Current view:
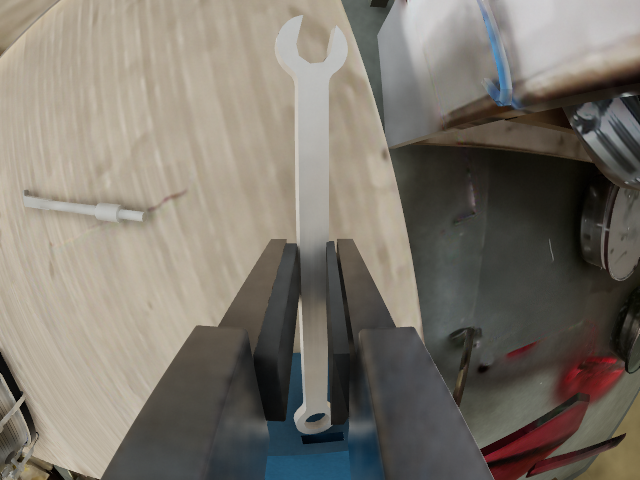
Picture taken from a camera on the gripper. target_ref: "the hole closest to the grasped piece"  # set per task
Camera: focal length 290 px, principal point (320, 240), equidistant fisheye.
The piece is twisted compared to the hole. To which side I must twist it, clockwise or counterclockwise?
Clockwise

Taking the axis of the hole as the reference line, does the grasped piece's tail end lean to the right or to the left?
right

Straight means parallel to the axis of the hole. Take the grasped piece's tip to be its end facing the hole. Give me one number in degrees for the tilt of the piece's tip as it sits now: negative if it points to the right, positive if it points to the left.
+5.3°

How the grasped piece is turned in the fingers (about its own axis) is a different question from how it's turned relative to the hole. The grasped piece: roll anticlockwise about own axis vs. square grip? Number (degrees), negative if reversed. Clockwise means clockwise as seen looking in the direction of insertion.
17.2

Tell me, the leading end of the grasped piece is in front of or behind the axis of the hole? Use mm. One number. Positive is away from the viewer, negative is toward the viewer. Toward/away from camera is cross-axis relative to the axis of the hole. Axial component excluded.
3.6

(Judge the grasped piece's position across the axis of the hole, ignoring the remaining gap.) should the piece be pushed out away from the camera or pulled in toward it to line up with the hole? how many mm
pulled in toward the camera, 3.6 mm

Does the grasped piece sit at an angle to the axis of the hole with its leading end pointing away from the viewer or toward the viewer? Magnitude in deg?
away, 3.6°

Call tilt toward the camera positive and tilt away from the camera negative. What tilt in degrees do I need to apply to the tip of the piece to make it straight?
+3.6°

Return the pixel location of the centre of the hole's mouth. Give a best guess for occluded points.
(322, 438)

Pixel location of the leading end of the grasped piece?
(315, 429)

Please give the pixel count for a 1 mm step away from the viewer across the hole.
2.0

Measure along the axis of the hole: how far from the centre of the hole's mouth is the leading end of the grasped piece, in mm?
1.4 mm

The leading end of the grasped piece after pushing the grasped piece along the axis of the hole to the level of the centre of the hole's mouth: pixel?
(316, 432)
